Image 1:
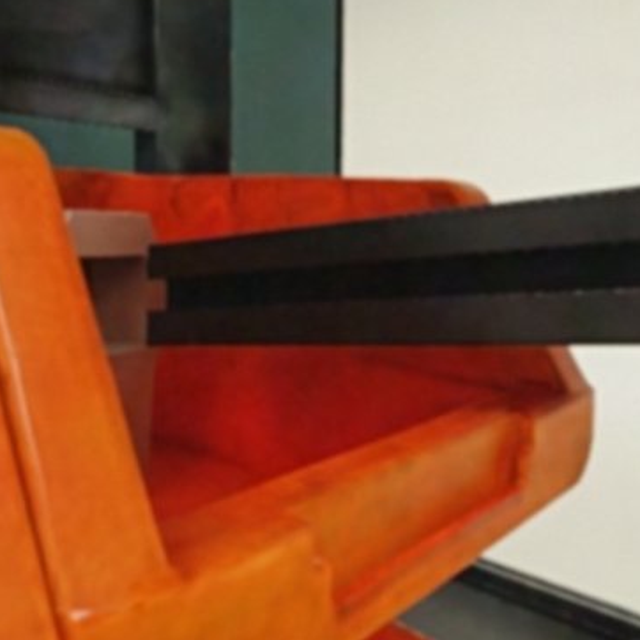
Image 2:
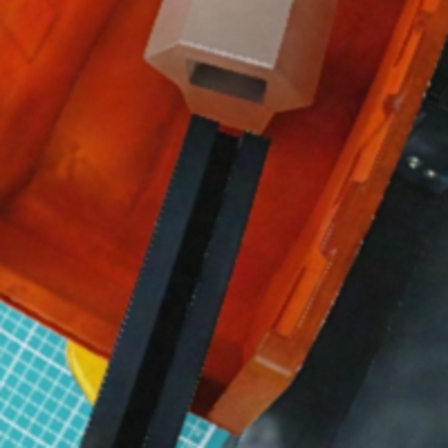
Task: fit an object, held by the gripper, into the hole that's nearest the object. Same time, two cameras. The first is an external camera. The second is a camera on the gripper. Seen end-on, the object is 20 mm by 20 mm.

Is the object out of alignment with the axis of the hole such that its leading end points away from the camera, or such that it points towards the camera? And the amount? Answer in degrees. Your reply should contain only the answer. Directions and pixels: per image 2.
away, 6°
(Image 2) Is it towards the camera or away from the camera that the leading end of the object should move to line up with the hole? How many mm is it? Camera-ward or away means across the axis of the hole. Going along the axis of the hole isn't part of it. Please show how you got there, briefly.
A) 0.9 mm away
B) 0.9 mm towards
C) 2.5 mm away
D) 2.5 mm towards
Image 2: leading end at (225, 138), hole at (226, 82)
Image 1: leading end at (179, 297), hole at (112, 305)
Let g be the gap along the axis, d the offset away from image 2's camera, and s the offset to the right in image 2
s ≈ 4.2 mm
In image 2 it looks 13.4 mm out along the axis: 0.95 g + 0.3 d = 13.4
In image 1 it looks -2.8 mm across the axis (down is positive): 1.0 d - 0.06 s = -2.8
Solving: g = 14.9 mm, d = -2.5 mm
Final answer: C
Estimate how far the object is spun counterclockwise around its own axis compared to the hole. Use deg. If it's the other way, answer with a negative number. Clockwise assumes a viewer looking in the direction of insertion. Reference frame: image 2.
-7
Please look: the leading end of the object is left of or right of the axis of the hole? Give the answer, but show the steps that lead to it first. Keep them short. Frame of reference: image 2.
Leading end at (225, 138), hole at (226, 82)
Gap along the axis ≈ 14.8 mm
Pushed straight in, it lands at (242, 84)
Its miss has a component of 16.2 px right
Scale that way ≈ 3.89 px/mm
Offset = 16.2 / 3.89 = 4.2 mm
Final answer: right
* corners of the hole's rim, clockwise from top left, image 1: (74, 256), (145, 254), (145, 348), (74, 362)
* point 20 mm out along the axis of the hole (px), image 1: (185, 312)
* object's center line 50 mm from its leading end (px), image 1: (420, 284)
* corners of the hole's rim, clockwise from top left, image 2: (184, 57), (267, 80), (263, 105), (189, 84)
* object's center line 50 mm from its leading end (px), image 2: (164, 332)
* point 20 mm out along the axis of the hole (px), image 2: (203, 154)
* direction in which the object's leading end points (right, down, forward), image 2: [0.31, -0.88, 0.36]
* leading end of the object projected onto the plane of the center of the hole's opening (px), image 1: (126, 293)
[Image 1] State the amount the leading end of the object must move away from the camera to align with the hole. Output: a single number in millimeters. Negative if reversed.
-4.0
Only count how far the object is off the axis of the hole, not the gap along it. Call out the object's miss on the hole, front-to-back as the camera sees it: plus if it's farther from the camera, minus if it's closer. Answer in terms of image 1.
+4.0 mm
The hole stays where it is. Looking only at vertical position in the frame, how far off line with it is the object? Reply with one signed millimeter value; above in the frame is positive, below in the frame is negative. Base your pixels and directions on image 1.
+2.8 mm
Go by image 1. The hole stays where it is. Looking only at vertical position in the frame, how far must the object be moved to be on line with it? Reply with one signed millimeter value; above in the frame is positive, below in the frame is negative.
-2.8 mm
